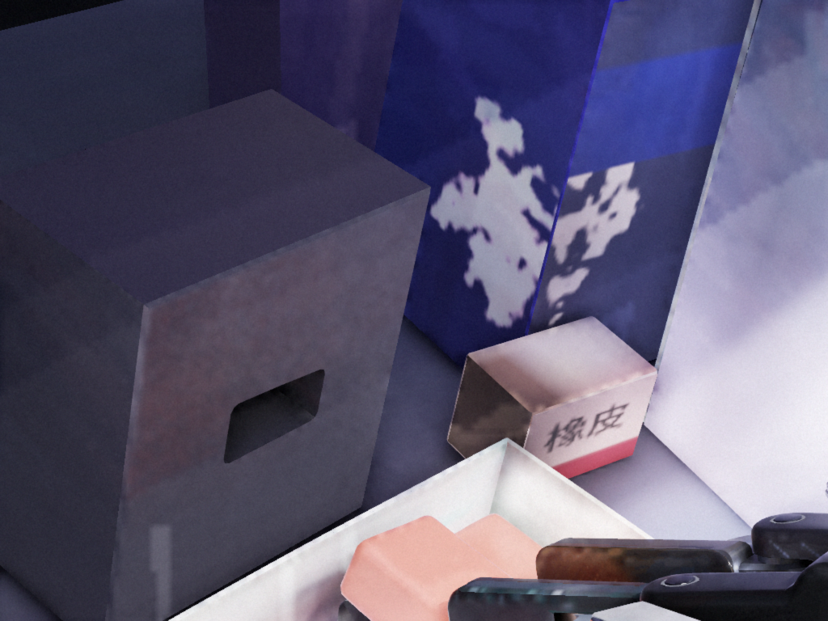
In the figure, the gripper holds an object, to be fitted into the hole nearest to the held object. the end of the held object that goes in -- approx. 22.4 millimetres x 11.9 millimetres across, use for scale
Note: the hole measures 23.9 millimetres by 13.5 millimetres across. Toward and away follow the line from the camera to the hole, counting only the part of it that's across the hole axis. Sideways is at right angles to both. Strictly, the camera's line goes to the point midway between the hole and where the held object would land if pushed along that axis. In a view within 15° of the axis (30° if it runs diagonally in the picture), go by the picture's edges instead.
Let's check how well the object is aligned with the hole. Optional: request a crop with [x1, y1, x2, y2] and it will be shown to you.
[170, 211, 580, 621]
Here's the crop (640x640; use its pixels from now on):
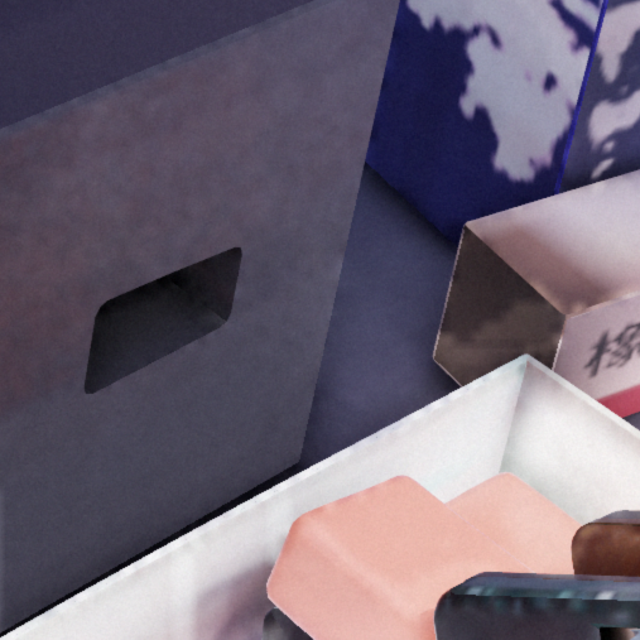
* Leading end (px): [333, 526]
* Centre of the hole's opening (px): [165, 315]
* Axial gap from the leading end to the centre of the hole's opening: 30.9 mm
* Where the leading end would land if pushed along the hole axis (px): [140, 380]

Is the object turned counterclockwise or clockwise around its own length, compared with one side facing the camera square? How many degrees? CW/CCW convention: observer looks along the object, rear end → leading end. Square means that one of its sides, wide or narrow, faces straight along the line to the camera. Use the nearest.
Counterclockwise, 36 degrees

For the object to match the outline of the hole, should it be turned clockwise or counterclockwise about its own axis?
Counterclockwise

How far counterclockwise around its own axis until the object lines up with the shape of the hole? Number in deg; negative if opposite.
11

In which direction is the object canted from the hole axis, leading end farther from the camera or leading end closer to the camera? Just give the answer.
Closer

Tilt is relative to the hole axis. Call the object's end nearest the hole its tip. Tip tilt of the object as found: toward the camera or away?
As found, the tip is tilted 4° toward the camera.

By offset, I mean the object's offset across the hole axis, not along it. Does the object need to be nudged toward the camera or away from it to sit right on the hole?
Toward it

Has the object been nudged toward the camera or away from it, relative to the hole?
Away from it

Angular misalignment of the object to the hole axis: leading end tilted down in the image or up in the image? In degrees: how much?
Up, 1 degree
